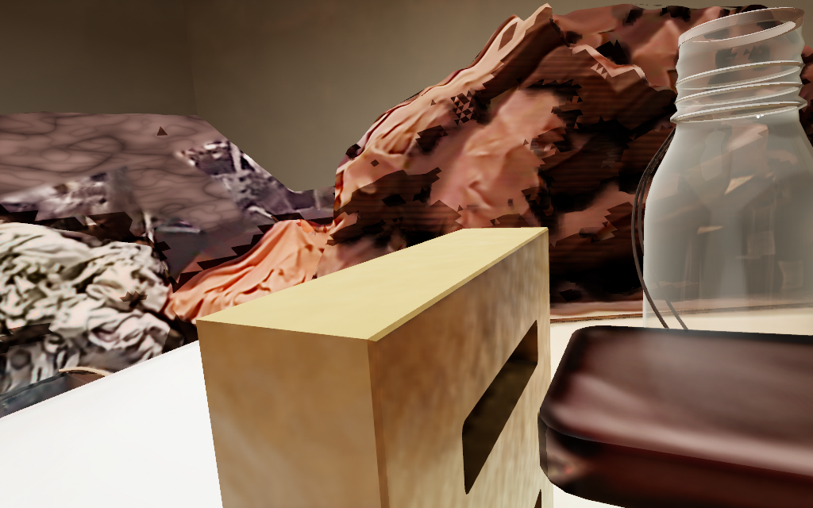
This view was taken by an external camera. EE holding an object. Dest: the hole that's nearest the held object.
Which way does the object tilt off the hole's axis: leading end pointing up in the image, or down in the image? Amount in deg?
2° down
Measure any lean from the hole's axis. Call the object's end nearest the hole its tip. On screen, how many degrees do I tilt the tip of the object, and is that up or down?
2°, up
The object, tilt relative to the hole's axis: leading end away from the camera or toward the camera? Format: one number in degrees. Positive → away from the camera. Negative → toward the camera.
+1
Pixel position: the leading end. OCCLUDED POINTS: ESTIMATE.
(557, 385)
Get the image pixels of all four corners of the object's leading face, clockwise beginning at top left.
(572, 327), (573, 365), (535, 474), (532, 417)
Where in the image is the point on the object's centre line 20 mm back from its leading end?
(636, 394)
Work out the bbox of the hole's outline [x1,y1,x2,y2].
[461, 317, 538, 499]
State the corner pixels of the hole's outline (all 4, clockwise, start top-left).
(537, 317), (538, 363), (465, 499), (461, 425)
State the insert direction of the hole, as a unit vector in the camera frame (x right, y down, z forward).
[-0.89, -0.01, 0.46]
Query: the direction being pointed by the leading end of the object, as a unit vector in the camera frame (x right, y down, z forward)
[-0.89, 0.02, 0.46]
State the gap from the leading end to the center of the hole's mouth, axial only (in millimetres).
13.6
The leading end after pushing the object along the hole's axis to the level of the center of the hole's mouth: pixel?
(510, 378)
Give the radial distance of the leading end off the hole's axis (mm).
2.1
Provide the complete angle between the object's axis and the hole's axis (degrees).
2
